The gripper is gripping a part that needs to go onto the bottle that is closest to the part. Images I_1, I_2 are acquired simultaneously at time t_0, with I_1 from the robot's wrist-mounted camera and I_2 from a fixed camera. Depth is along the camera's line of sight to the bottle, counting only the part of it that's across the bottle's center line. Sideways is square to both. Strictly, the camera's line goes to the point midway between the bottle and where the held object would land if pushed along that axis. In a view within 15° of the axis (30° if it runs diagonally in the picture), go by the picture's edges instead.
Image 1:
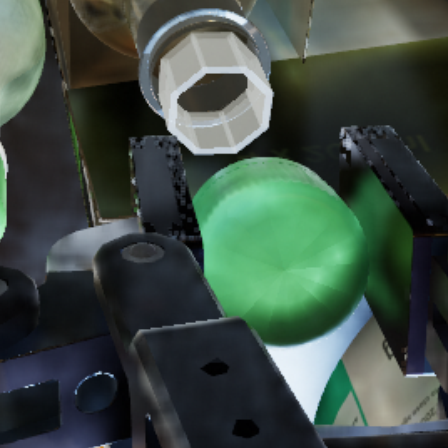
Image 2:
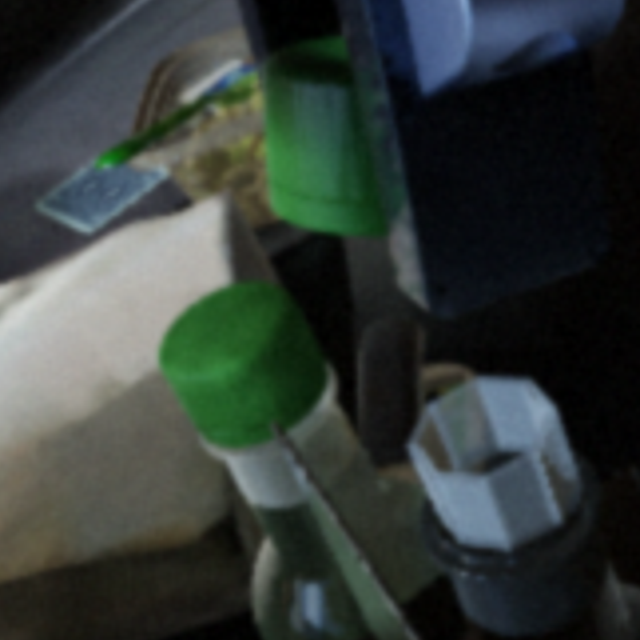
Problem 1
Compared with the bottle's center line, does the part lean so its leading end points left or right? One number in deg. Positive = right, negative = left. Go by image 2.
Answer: -20.4

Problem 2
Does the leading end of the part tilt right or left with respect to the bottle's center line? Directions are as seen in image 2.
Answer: Left

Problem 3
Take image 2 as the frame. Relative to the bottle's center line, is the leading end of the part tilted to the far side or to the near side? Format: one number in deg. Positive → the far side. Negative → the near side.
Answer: -9.7

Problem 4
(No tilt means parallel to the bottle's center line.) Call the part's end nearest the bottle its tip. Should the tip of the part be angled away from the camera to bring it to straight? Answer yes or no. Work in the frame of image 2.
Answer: yes
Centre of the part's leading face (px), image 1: [263, 236]
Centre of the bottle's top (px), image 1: [220, 111]
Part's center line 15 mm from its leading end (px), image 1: [281, 266]
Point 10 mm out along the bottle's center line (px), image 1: [231, 141]
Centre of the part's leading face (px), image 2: [385, 199]
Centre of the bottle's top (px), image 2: [480, 427]
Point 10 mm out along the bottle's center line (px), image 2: [459, 371]
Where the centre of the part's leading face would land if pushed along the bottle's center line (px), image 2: [476, 427]
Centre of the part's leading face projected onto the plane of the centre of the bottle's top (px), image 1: [217, 114]
